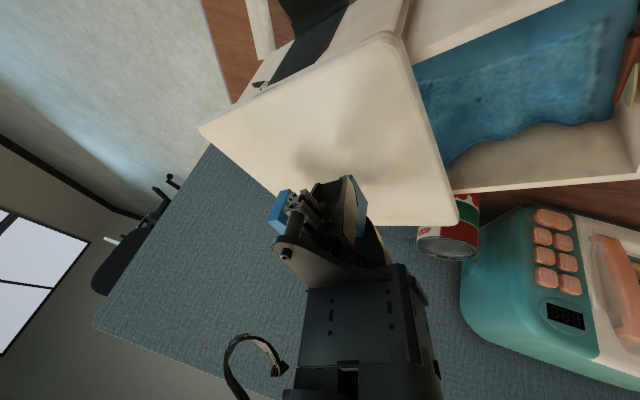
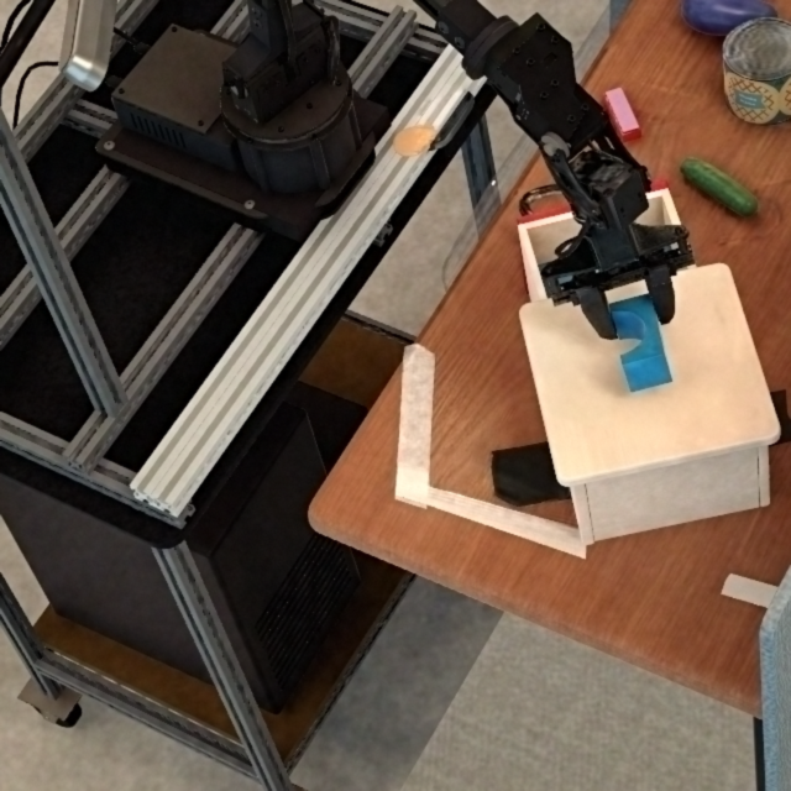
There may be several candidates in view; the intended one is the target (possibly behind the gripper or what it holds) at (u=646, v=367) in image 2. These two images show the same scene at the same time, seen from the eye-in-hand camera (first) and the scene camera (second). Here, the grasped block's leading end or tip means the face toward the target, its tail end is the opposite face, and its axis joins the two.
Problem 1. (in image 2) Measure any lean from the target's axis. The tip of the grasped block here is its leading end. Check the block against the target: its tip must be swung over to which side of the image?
Left

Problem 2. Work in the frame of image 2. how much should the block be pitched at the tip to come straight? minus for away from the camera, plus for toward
-8.5°

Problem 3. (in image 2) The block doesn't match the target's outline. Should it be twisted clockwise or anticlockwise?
anticlockwise
